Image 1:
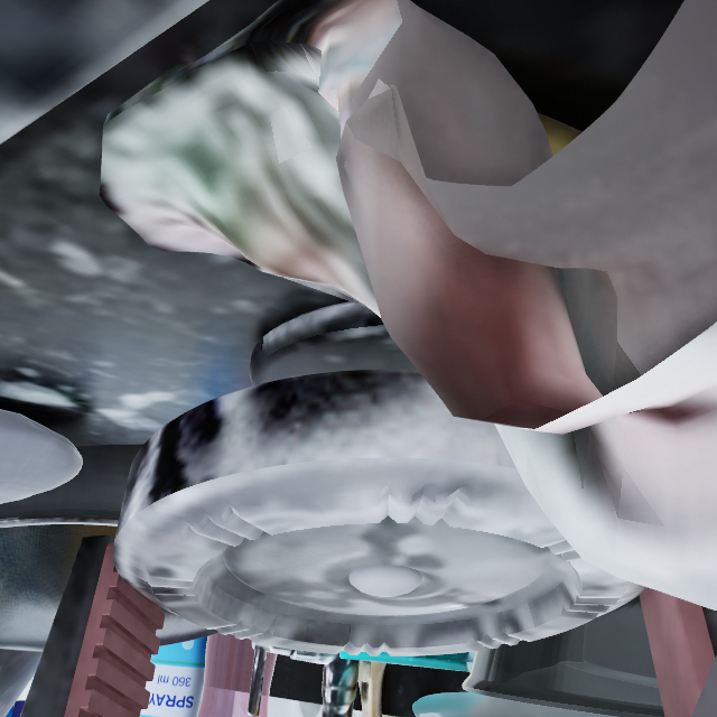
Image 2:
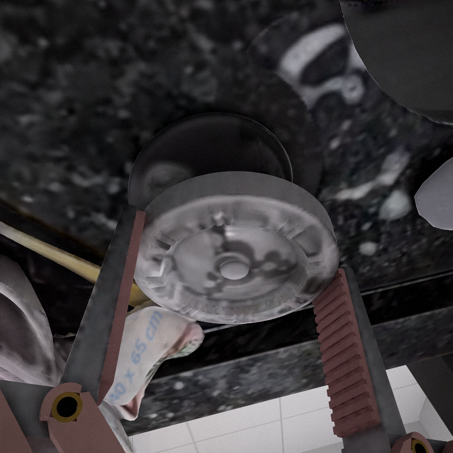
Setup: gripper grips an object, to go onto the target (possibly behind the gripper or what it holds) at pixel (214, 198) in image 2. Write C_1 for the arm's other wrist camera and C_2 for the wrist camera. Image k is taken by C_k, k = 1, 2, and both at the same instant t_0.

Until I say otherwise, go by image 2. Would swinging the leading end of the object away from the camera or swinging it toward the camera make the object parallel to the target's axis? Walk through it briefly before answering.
If it were straight, the object would be seen about 41° from end-on
It's seen about 49° from end-on
Its back end leans 49 - 41 = 8° away from the camera, so its leading end points toward the camera
Final answer: away

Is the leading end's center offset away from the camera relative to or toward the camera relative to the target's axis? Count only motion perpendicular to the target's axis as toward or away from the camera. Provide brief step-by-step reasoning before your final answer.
Image 2: leading end at (233, 248), target at (214, 198)
Image 1: leading end at (385, 508), target at (447, 408)
Let g be the gap along the axis, d the offset away from image 2's camera, and s the offset to the right in image 2
s ≈ 1.1 mm
In image 2 it looks 21.3 mm out along the axis: 0.54 g + 0.84 d - 0.01 s = 21.3
In image 1 it looks 16.1 mm out along the axis: 0.95 g - 0.23 d + 0.2 s = 16.1
Solving: g = 19.8 mm, d = 12.7 mm
Final answer: away

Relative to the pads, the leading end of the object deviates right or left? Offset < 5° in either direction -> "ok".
ok
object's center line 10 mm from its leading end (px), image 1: (385, 571)
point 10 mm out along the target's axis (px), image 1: (444, 464)
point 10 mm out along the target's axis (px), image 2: (218, 211)
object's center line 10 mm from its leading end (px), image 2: (234, 268)
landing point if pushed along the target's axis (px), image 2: (224, 220)
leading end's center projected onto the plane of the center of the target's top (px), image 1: (393, 389)

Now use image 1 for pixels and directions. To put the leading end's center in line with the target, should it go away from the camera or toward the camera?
away

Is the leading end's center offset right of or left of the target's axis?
left

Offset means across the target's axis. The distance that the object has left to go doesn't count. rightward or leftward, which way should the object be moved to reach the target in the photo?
rightward
